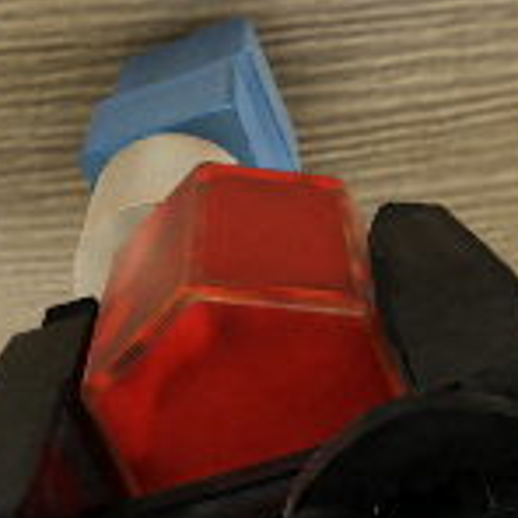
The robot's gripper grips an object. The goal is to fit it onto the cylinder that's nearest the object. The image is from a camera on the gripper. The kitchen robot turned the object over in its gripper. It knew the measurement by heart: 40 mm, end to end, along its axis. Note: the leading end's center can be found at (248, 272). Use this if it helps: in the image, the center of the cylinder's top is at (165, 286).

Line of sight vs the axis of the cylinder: 28°
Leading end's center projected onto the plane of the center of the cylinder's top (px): (248, 270)
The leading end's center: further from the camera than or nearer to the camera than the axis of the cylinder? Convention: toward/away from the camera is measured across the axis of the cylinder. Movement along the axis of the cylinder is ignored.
Nearer
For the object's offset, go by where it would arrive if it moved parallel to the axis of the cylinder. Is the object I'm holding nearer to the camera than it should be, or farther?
It's nearer than it should be.
